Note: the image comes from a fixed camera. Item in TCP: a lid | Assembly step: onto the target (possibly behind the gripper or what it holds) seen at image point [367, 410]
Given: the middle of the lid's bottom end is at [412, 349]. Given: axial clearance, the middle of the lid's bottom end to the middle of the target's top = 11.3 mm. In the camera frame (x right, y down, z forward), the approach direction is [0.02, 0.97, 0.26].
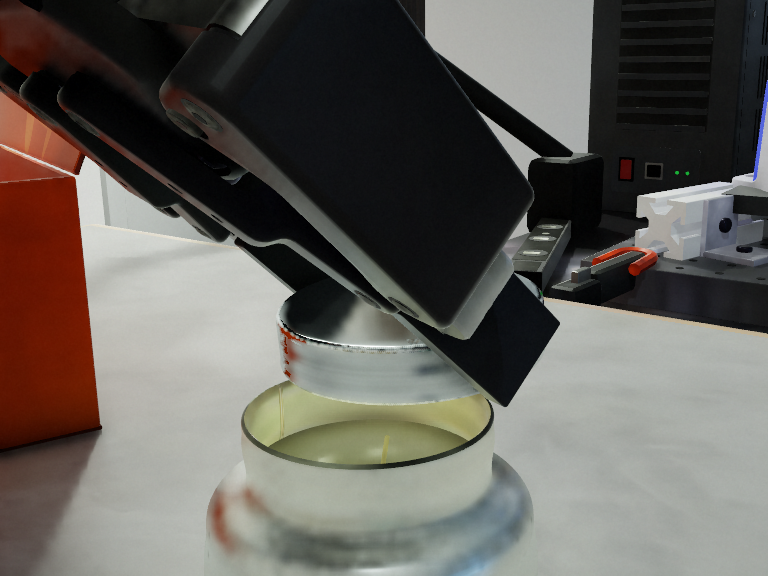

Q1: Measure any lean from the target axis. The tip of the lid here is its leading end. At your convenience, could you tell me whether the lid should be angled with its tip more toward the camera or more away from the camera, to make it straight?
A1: Toward
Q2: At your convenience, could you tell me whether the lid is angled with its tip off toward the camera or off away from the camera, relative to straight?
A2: Away
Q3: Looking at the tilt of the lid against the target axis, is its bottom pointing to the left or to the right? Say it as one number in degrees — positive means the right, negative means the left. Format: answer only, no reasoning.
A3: 4
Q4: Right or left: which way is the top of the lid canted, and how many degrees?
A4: Left, 4 degrees
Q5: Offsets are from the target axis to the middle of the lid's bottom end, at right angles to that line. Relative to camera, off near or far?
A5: Far
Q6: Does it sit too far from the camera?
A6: Yes.
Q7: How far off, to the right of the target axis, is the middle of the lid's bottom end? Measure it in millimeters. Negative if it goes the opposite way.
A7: 10.9
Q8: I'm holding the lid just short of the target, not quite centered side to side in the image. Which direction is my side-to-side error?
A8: Rightward.
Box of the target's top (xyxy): [240, 367, 493, 467]
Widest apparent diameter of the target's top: 252 px
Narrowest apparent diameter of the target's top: 100 px
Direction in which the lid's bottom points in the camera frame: [0.08, 0.95, 0.30]
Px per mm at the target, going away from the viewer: 1.7
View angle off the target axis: 67°
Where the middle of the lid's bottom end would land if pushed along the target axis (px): [412, 392]
